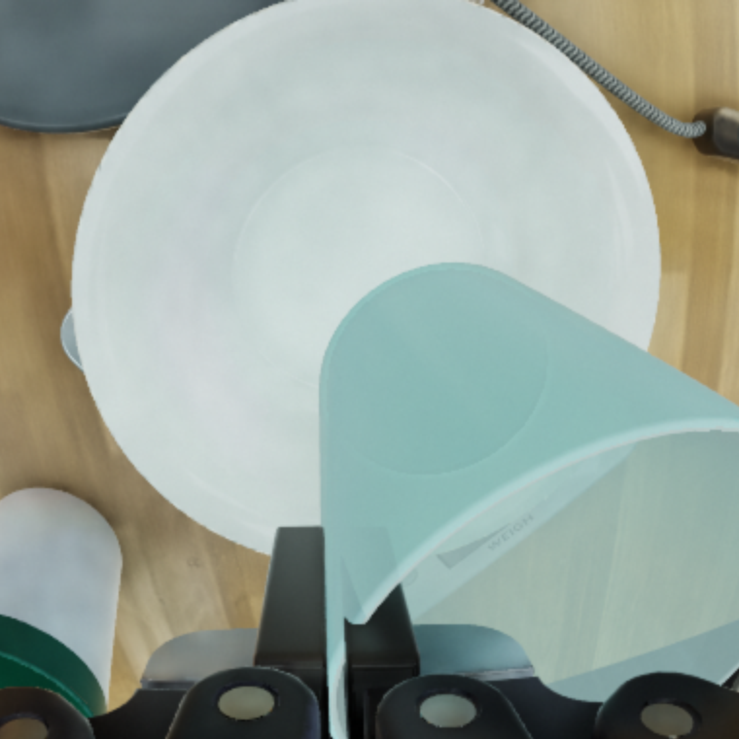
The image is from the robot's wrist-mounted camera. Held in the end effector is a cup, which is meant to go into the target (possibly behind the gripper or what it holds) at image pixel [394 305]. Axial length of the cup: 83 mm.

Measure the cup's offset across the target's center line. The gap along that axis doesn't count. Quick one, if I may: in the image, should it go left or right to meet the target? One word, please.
left
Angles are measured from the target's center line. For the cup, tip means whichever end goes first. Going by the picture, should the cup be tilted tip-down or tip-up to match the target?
tip-down
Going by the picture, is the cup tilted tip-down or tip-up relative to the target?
tip-up
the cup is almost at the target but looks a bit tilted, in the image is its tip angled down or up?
its tip is angled up.
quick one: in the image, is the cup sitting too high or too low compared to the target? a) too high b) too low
b
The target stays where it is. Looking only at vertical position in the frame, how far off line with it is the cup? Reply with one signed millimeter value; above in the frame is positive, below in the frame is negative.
-13.8 mm
